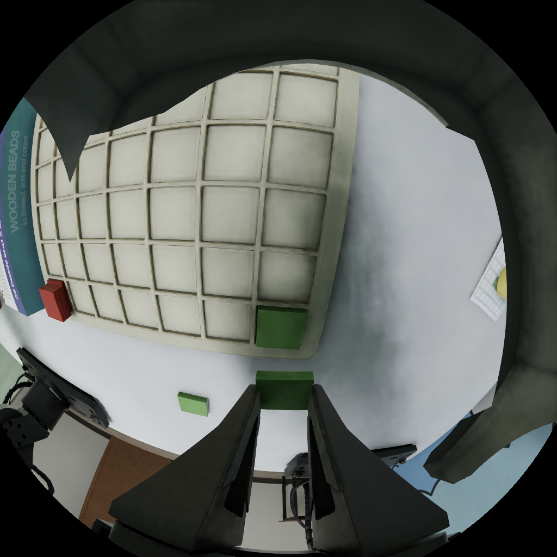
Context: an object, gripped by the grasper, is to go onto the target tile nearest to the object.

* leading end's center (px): (284, 387)
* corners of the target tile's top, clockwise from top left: (257, 309), (307, 313), (300, 350), (255, 347)
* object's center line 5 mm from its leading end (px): (284, 396)
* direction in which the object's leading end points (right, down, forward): [0.05, -0.40, 0.91]
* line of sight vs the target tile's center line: 37.7 degrees
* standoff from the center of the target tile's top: 26.6 mm
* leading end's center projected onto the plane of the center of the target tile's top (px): (283, 351)
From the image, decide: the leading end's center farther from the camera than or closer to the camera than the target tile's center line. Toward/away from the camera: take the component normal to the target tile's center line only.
farther
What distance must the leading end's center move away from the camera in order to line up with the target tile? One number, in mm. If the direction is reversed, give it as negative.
-14.6
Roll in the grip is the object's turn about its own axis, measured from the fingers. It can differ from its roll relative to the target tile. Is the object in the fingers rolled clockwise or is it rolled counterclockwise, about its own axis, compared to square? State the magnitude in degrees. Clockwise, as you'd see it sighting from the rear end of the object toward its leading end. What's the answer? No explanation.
counterclockwise, 0.9 degrees
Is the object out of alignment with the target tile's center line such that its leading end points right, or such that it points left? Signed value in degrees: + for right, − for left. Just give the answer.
3.1
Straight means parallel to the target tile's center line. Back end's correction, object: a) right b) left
a
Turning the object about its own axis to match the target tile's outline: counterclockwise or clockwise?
clockwise
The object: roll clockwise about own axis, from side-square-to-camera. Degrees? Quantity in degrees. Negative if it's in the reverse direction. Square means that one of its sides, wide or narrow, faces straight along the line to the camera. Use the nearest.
-0.8
